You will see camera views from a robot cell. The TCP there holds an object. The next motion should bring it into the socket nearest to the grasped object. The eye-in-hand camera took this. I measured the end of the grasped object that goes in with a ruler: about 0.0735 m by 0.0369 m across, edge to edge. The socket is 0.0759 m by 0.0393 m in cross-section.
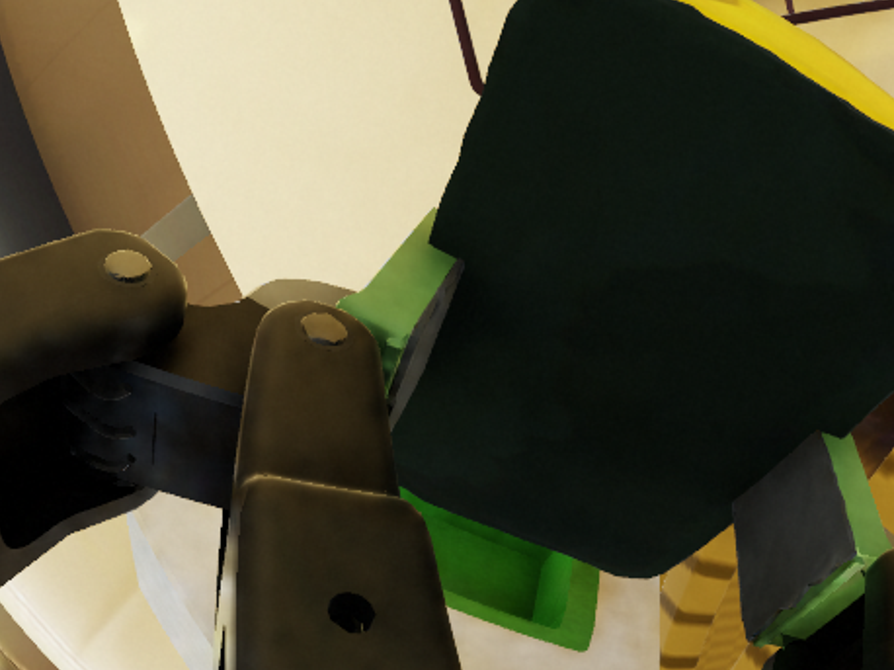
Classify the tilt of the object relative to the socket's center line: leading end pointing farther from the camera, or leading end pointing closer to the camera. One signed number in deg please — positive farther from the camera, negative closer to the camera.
12
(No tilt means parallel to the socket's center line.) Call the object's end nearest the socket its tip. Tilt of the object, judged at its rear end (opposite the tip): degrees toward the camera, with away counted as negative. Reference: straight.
12°
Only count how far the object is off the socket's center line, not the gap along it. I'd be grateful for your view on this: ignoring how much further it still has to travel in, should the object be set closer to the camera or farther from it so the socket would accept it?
closer
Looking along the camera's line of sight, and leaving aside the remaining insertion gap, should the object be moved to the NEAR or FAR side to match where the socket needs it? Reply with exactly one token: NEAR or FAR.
NEAR
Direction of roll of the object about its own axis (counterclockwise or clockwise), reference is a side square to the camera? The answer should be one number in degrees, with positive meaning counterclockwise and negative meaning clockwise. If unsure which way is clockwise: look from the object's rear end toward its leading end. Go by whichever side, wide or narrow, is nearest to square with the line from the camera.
17
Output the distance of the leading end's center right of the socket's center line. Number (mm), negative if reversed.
13
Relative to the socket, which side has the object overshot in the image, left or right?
Right
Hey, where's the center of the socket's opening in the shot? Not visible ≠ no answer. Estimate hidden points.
(433, 515)
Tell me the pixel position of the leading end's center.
(518, 470)
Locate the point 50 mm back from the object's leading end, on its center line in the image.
(619, 336)
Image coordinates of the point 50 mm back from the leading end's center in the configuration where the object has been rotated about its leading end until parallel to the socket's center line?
(619, 302)
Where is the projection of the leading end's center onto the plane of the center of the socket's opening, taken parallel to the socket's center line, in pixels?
(486, 522)
